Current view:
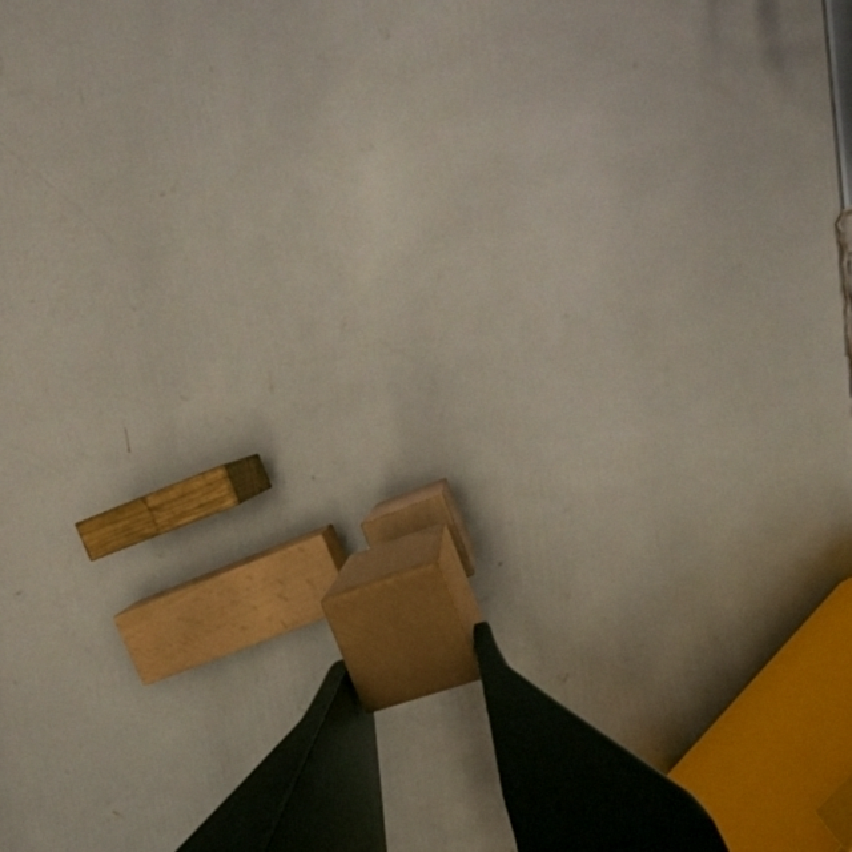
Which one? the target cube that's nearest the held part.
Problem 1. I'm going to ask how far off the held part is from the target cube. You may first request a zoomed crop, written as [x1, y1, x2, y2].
[300, 430, 570, 700]
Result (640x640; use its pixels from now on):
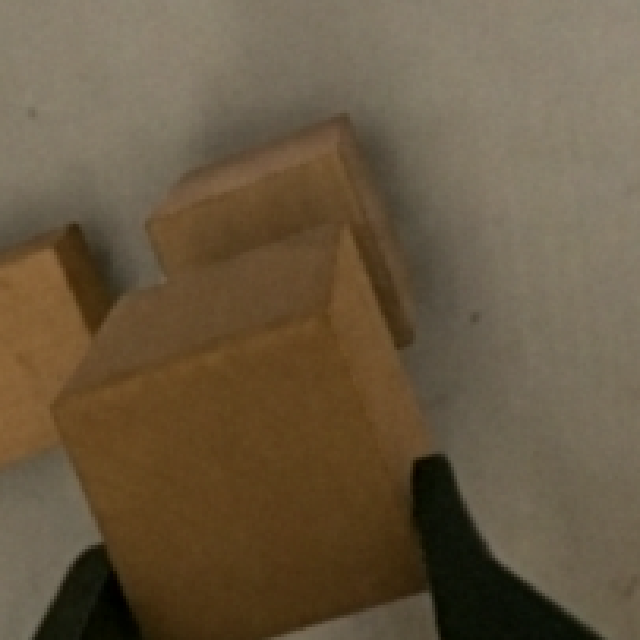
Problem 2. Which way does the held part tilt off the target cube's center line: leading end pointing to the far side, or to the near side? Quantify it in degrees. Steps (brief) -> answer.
If it were straight, the held part would be seen about 22° from end-on
It's seen about 24° from end-on
Its rear end leans 24 - 22 = 2° to the far side, so its leading end points to the near side
Answer: near side, 2°
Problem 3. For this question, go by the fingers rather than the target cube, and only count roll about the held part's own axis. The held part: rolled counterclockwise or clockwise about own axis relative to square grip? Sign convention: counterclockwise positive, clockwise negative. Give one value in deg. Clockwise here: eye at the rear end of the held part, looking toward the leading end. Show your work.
Across its leading end, its midline runs from x=162, y=406 to x=389, y=330
Square in the fingers, that would run from x=159, y=400 to x=391, y=336
So it's rolled about 3° counterclockwise
Answer: 3
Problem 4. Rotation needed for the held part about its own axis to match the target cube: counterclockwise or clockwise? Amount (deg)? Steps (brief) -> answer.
Across its leading end, its midline runs from x=162, y=406 to x=389, y=330
Matched to the target cube, that would run from x=162, y=408 to x=388, y=328
So it's rolled about 1° clockwise
Answer: counterclockwise, 1°
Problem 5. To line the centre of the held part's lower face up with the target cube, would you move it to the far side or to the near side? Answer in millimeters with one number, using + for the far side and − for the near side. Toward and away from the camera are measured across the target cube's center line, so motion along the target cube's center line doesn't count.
-2.3
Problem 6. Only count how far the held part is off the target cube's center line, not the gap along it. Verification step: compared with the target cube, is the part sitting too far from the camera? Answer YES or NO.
YES
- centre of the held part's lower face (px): x=274, y=368
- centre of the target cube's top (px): x=278, y=284
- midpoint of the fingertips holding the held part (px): x=305, y=595
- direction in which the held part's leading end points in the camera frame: [0.09, -0.11, 0.99]
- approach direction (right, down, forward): [0.08, -0.08, 0.99]
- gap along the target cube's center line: 23.2 mm
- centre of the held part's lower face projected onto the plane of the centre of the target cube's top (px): x=291, y=304
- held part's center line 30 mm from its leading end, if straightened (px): x=242, y=488
